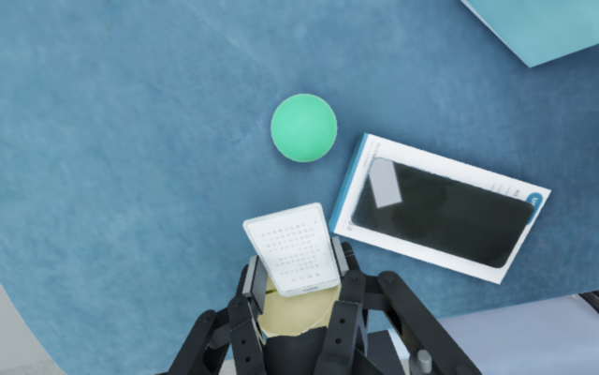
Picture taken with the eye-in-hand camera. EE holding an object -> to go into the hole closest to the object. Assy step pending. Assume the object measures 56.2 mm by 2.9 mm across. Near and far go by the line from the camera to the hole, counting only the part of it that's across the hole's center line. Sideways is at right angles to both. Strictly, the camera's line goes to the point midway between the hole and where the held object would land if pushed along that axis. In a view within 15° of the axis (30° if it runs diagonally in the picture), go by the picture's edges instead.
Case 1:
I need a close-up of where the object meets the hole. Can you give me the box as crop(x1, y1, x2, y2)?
crop(210, 180, 390, 360)
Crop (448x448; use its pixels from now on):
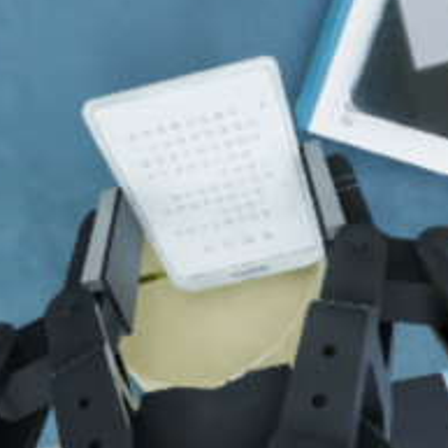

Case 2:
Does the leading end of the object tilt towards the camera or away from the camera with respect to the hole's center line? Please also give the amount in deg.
away, 3.0°

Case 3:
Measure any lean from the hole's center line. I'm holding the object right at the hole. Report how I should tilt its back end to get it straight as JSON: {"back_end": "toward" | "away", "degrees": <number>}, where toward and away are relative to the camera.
{"back_end": "away", "degrees": 3.0}

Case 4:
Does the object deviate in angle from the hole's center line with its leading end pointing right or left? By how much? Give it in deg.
left, 2.9°

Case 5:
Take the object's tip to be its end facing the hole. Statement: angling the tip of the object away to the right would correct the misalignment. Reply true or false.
true

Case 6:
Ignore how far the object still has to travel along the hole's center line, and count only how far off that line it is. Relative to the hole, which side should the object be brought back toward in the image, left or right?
Left

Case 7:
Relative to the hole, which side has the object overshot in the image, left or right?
Right

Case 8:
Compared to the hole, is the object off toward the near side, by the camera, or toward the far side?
Toward the near side, 17.6 mm.

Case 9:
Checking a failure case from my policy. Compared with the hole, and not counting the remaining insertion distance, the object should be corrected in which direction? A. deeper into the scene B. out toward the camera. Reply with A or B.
A

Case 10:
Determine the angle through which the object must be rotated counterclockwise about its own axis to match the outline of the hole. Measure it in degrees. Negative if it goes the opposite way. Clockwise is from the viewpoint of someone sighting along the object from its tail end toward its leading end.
-0.8
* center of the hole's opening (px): [205, 263]
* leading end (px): [251, 275]
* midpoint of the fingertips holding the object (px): [218, 193]
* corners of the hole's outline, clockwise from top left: [137, 277], [274, 241], [276, 249], [137, 285]
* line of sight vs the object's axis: 33.4°
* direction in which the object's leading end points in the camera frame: [0.25, 0.81, 0.54]
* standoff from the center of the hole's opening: 2.3 mm
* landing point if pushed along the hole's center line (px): [253, 279]
